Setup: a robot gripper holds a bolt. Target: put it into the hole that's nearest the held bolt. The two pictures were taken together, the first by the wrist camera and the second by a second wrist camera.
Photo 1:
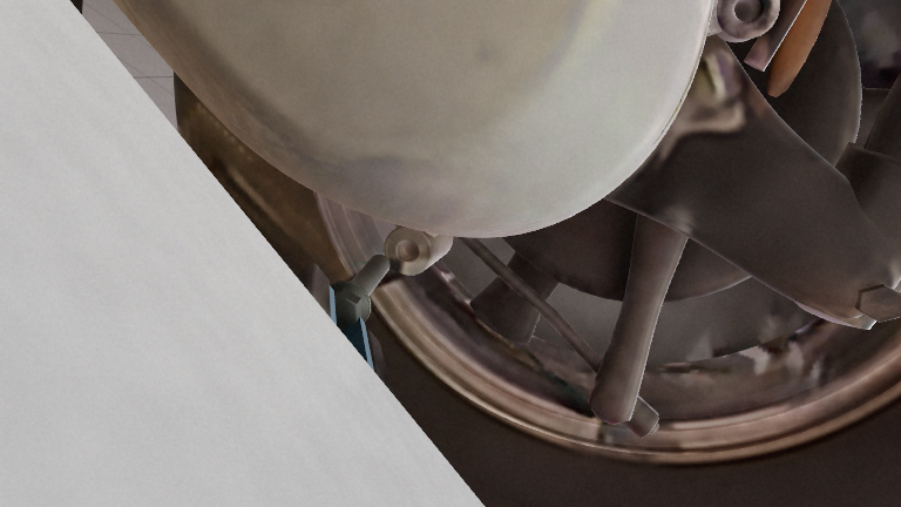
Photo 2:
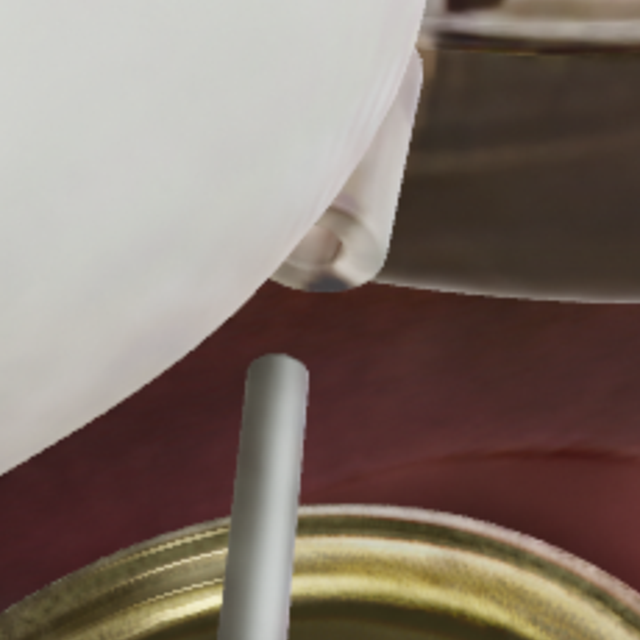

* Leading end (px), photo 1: x=380, y=263
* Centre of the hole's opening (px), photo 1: x=407, y=251
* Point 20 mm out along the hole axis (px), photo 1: x=385, y=266
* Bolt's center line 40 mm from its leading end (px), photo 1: x=339, y=312
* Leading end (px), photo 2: x=278, y=369
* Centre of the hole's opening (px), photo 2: x=309, y=247
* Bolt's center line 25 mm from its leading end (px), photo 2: x=256, y=595
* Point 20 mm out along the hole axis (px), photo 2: x=272, y=415
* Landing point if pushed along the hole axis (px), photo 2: x=299, y=274
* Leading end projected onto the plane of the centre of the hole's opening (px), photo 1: x=393, y=254
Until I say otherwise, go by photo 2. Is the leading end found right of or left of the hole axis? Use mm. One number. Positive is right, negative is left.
-0.4
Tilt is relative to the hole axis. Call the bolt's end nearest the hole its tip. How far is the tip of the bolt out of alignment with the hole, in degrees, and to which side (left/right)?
5 degrees, left
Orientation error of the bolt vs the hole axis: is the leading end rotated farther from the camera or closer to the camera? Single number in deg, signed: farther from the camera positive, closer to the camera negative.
+4
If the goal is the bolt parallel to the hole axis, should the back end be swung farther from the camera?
Yes
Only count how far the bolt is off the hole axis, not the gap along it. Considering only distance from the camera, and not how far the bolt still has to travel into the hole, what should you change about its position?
Move it closer to the camera
